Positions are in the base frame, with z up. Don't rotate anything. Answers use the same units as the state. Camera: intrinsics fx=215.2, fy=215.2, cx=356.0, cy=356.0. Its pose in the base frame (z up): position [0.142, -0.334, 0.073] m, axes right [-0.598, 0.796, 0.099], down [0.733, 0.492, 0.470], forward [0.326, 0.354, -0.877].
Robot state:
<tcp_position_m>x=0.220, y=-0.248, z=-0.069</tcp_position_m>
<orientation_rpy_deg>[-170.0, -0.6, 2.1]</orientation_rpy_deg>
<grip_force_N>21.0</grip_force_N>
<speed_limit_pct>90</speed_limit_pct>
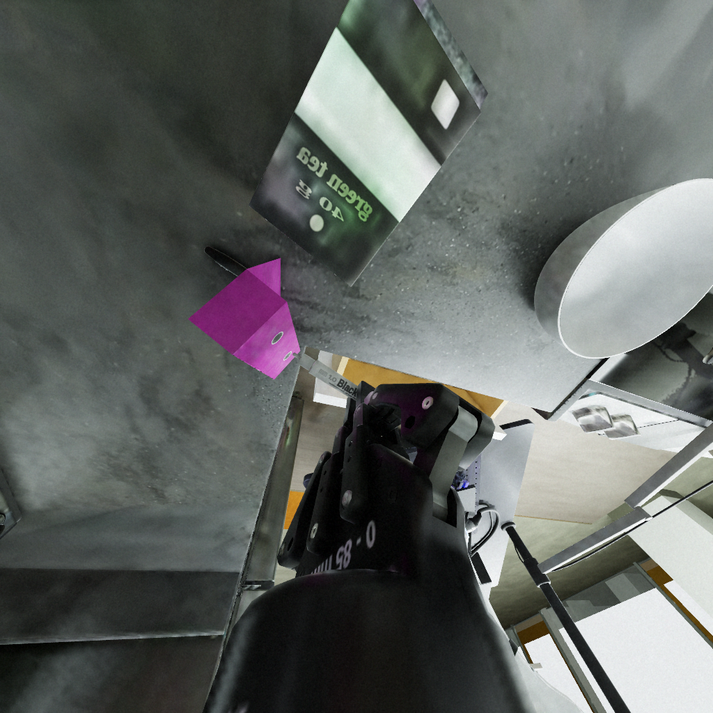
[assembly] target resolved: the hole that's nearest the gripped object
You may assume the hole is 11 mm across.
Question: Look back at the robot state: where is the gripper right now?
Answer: x=0.220, y=-0.248, z=-0.069
